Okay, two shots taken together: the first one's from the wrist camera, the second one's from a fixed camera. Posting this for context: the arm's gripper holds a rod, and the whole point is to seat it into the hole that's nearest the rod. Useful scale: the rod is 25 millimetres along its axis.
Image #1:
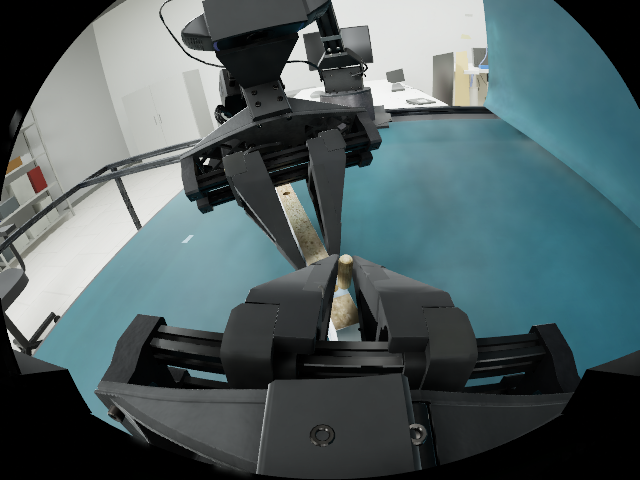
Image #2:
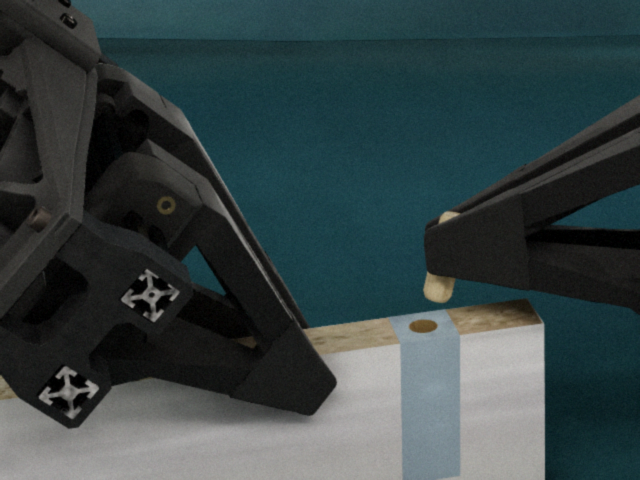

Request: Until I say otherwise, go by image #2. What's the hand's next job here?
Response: Swing the rod's rear end 15.0° left and 7.8° to the near side, pivoting on its lower end. Shift the rod 4 mm left and 7 mm to the near side. Then slide it straight in.
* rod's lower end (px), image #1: (343, 285)
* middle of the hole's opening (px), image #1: (332, 288)
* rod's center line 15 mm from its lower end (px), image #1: (345, 270)
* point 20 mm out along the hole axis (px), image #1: (327, 263)
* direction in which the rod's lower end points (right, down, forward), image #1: [0.02, 0.67, 0.74]
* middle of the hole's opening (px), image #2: (423, 326)
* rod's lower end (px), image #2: (436, 298)
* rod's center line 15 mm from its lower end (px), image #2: (447, 248)
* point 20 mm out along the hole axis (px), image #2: (419, 261)
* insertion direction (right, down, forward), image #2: [0.07, 0.90, 0.43]
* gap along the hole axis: 5 mm
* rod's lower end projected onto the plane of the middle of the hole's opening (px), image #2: (436, 313)
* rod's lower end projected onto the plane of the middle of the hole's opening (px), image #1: (344, 290)
